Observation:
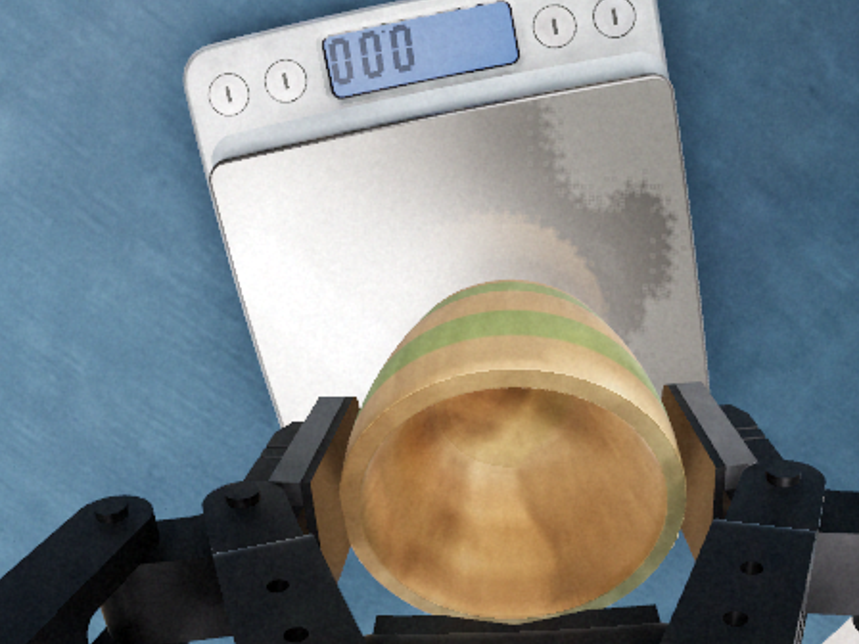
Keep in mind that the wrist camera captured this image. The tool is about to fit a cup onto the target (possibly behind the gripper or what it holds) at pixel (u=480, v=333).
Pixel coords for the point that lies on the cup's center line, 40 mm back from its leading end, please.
x=514, y=497

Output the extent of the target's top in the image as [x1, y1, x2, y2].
[202, 69, 718, 545]

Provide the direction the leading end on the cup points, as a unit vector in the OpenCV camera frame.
[-0.04, -0.37, 0.93]

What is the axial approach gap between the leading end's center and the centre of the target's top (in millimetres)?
6.3 mm

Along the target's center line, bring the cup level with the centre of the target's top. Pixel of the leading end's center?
x=508, y=365

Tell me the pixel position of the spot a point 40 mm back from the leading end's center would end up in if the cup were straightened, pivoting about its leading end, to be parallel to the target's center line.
x=528, y=478

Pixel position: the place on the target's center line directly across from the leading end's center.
x=481, y=344

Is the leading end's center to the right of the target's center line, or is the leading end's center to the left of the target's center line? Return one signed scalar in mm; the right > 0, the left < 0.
5.0

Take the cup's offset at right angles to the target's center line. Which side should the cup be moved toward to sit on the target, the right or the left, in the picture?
left

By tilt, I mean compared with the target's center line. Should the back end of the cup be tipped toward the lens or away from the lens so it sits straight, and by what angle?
Toward the lens, 5°

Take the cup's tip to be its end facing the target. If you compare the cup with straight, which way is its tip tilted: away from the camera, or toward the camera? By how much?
Toward the camera, 5 degrees

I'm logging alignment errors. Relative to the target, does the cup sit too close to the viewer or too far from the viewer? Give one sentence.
It sits too far from the viewer.

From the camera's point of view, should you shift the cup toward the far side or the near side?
The near side

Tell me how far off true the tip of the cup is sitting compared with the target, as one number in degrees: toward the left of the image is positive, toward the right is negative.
-4°

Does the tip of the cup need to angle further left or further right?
Further left
